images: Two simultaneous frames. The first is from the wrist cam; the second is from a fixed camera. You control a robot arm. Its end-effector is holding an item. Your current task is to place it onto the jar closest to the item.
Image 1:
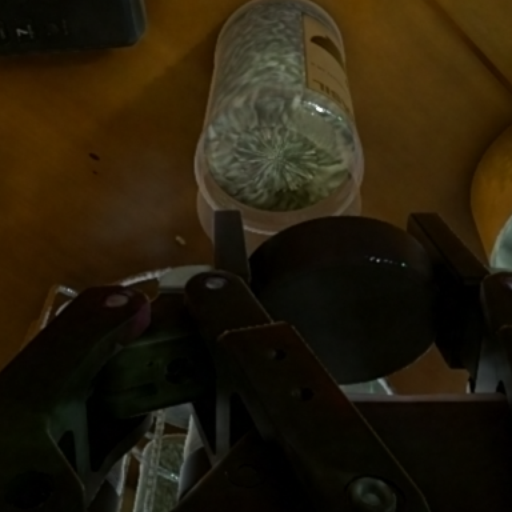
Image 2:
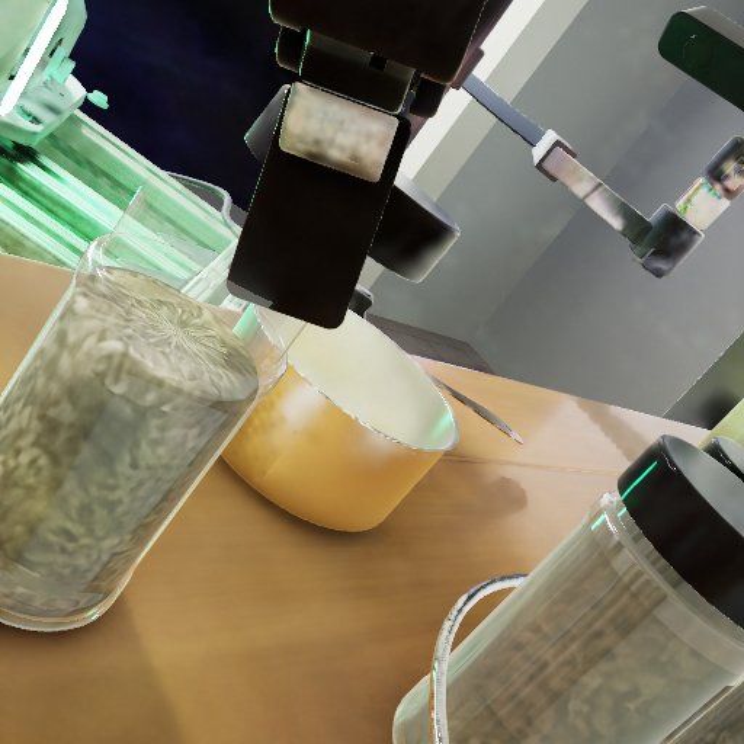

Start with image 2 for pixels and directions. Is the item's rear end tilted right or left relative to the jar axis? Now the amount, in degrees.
right, 3°
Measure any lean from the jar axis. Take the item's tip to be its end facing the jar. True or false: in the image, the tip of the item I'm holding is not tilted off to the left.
False
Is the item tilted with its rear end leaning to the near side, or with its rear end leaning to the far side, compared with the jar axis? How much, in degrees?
far side, 5°
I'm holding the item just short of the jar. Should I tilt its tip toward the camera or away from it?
Away from the camera.
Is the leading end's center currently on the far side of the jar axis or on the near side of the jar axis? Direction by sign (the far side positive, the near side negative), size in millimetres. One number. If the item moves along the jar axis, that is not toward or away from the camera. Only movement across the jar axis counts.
13
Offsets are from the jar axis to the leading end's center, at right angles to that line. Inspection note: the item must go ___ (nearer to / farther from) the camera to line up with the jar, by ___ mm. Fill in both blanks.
Nearer to, 13 mm
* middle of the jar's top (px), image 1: (278, 174)
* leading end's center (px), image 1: (333, 284)
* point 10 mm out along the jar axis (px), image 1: (278, 197)
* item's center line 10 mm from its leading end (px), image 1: (340, 318)
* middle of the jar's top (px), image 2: (196, 300)
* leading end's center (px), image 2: (335, 209)
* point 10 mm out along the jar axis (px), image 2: (224, 259)
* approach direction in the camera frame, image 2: [-0.59, 0.74, 0.34]
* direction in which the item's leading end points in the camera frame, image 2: [-0.63, 0.73, 0.25]
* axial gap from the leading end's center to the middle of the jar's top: 27 mm
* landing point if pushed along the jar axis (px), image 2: (260, 314)
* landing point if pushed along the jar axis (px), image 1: (327, 211)
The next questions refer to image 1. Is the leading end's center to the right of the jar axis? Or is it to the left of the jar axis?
right
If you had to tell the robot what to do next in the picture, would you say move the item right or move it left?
I'd say move it left.
